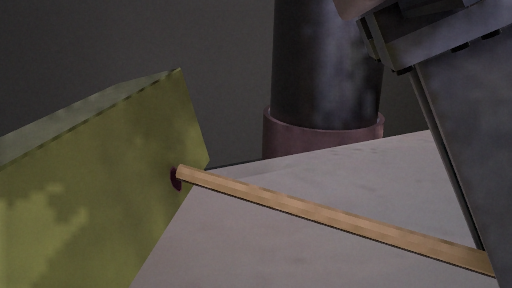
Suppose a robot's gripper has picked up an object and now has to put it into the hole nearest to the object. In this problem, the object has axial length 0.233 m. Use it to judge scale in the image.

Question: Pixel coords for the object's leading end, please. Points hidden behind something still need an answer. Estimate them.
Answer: (177, 172)
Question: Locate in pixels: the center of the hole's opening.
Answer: (175, 180)
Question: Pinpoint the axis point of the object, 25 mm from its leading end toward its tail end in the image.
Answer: (252, 194)
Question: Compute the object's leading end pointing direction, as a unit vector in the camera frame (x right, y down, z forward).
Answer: [-0.96, -0.28, 0.09]
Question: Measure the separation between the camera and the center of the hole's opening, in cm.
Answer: 14.2 cm
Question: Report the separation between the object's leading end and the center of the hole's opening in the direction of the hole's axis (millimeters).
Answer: 2.4
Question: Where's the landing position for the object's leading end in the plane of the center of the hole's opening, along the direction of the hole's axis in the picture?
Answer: (170, 173)
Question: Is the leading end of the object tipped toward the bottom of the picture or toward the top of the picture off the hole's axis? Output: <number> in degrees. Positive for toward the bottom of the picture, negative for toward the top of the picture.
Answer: -27.6
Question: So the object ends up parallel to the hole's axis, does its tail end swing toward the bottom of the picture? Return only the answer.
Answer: No
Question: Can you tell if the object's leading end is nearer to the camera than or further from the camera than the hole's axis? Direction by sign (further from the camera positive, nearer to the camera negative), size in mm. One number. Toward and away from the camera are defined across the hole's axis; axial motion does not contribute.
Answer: -2.9
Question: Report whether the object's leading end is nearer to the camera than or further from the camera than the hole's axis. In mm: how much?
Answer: 2.9 mm nearer
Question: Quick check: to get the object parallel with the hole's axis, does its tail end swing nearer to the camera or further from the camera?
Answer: Nearer
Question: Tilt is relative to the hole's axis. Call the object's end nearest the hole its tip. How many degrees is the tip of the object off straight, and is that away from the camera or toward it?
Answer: 7.7°, toward the camera
